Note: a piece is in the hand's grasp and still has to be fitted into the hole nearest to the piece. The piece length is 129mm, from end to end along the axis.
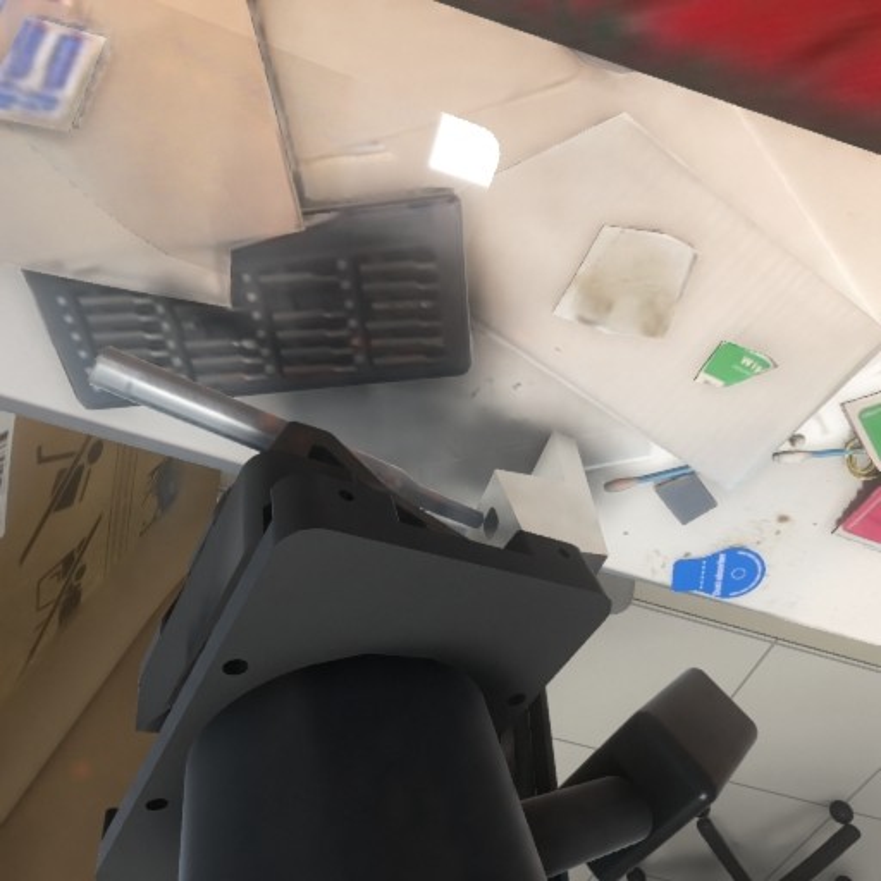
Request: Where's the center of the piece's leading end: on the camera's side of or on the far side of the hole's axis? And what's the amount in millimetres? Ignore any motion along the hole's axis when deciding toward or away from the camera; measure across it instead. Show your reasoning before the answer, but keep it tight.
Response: Leading end at [481, 521], hole at [490, 523]
Gap along the axis ≈ 2.9 mm
Pushed straight in, it lands at [488, 522]
Its miss has a component of 2.0 px away from the camera
Scale that way ≈ 1.28 px/mm
Offset = 2.0 / 1.28 = 1.6 mm
Answer: far side, 1.6 mm
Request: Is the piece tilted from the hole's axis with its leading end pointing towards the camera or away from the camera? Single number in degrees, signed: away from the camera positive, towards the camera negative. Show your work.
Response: If it were straight, the piece would be seen about 65° from end-on
It's seen about 66° from end-on
Its tail end leans 66 - 65 = 1° away from the camera, so its leading end points towards the camera
Answer: -1
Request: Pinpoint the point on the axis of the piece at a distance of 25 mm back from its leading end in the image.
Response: [417, 495]
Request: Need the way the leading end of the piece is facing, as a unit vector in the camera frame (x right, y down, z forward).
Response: [0.87, 0.39, 0.31]
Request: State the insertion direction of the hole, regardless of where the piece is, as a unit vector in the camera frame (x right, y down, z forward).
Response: [0.92, 0.17, 0.35]
